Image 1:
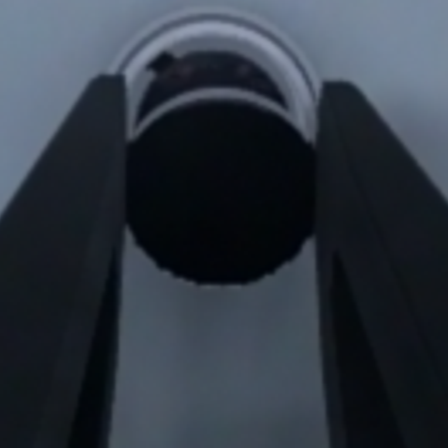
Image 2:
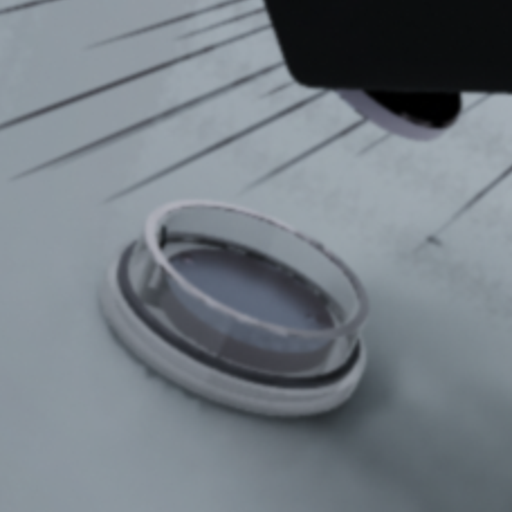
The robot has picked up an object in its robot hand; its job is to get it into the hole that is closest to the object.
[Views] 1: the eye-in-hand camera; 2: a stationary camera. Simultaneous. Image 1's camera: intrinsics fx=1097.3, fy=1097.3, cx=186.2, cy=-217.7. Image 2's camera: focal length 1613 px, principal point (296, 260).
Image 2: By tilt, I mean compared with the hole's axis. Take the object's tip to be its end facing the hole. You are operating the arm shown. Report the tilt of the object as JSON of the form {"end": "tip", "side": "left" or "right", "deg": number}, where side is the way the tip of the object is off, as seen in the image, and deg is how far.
{"end": "tip", "side": "left", "deg": 18}
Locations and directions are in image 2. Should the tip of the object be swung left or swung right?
It should be swung right.
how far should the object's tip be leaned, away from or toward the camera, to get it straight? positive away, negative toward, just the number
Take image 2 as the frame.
-9°
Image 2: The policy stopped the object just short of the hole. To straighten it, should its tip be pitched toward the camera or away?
Its tip should be pitched toward the camera.
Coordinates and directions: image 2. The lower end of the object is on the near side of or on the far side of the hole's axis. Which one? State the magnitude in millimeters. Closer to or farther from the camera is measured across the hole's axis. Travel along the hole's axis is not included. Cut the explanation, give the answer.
1 mm to the near side
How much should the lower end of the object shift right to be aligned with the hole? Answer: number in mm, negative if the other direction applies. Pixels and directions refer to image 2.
-2
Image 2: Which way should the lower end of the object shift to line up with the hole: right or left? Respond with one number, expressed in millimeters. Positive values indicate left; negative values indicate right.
2
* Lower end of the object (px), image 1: (219, 178)
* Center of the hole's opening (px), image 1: (212, 129)
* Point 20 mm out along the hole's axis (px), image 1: (215, 151)
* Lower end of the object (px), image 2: (366, 67)
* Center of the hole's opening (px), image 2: (258, 265)
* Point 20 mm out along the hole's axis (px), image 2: (330, 101)
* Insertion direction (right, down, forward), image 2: [-0.37, 0.82, 0.43]
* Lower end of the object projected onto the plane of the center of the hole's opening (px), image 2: (274, 274)
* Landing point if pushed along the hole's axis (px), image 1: (214, 146)
